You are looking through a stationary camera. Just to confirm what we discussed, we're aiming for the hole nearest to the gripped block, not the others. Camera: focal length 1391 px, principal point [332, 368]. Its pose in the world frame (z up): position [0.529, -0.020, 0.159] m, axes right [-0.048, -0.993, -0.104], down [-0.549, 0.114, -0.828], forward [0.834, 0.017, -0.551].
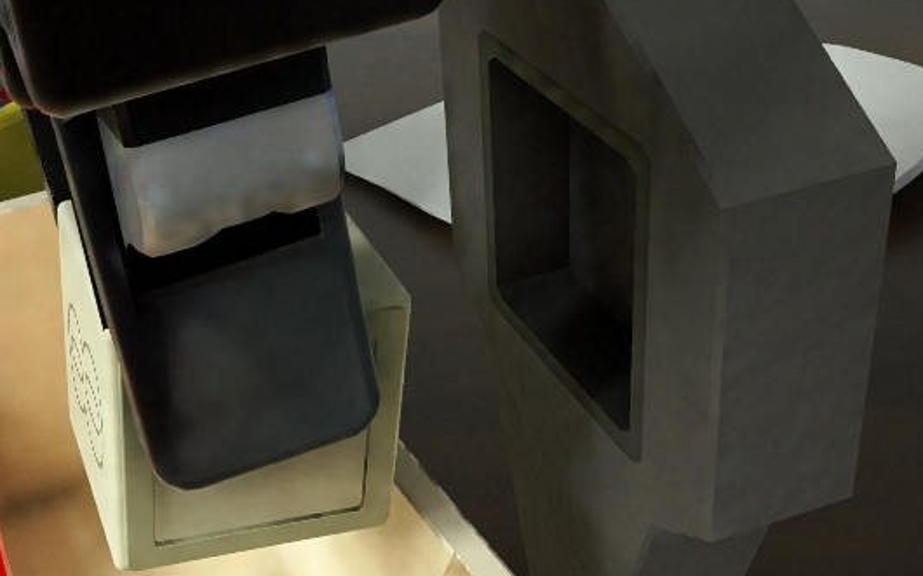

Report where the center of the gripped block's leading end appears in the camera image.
[356, 345]

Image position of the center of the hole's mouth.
[556, 239]

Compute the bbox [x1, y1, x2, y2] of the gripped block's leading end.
[308, 168, 418, 532]

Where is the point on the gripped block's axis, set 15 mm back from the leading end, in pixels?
[223, 362]

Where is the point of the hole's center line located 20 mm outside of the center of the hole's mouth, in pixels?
[383, 285]

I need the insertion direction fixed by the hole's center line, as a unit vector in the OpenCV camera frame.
[0.94, -0.26, 0.21]

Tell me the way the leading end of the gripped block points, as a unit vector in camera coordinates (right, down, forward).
[0.95, -0.13, 0.29]

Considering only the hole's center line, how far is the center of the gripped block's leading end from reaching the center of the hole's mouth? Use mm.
23.1 mm

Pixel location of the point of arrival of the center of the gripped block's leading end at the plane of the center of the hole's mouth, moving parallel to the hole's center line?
[548, 292]

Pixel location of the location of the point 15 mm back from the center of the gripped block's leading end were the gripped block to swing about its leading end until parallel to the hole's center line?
[224, 380]

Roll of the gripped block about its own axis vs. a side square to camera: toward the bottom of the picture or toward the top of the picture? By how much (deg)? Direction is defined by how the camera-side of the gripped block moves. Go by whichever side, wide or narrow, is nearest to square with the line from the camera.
33° down

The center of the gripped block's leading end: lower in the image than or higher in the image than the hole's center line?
lower

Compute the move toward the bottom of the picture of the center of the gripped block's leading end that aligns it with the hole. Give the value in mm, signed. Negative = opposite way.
-5.5

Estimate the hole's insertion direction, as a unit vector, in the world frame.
[0.27, -0.96, 0.00]

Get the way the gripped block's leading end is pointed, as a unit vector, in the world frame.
[0.27, -0.95, -0.15]

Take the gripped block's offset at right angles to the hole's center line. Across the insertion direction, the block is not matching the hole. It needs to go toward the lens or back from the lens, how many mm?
Toward the lens, 6.1 mm.

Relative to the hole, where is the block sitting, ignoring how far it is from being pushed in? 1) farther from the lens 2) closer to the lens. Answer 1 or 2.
1

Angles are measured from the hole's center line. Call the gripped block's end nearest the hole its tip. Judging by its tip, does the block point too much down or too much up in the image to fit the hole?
down

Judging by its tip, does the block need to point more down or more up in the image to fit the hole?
up

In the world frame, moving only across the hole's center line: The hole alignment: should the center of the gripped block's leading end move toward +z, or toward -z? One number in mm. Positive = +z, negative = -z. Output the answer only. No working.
7.9

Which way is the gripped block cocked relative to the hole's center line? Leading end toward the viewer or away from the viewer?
away

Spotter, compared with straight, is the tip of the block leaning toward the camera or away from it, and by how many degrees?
Away from the camera, 5°

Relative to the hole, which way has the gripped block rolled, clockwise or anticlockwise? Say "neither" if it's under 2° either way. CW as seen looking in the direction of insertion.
neither

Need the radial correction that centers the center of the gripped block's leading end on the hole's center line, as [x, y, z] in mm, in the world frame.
[-2.1, -0.6, 7.9]

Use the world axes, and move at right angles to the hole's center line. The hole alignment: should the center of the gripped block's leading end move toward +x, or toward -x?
-x
